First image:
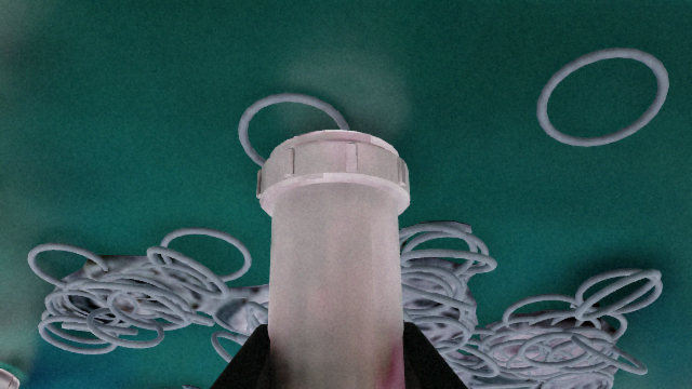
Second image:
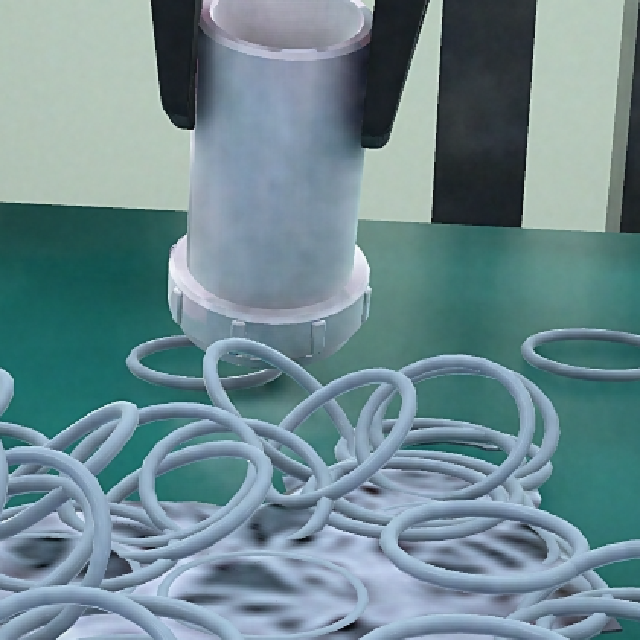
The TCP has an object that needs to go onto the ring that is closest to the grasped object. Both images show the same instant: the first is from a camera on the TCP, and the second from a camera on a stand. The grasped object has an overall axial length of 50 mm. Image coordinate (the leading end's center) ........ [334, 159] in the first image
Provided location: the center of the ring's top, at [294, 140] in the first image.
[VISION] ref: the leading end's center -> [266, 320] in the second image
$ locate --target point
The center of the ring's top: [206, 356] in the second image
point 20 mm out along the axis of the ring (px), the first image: [283, 212]
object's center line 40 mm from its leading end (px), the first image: [336, 360]
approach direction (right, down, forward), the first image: [0.04, -0.75, 0.66]
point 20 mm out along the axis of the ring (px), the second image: [207, 228]
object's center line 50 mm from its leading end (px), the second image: [287, 16]
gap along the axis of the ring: 0.6 cm
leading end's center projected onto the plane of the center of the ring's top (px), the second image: [265, 357]
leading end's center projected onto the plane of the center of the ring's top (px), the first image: [336, 139]
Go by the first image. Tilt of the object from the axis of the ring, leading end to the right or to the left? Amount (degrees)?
left, 5.3 degrees
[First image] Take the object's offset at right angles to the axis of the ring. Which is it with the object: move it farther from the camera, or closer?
Move it farther from the camera, 2 mm.
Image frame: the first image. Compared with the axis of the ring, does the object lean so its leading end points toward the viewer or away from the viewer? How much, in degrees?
toward, 18.1 degrees
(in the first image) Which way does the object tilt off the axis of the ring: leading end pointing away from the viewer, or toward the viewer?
toward
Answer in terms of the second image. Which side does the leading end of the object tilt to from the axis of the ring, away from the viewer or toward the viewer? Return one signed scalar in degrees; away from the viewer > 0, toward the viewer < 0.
18.7
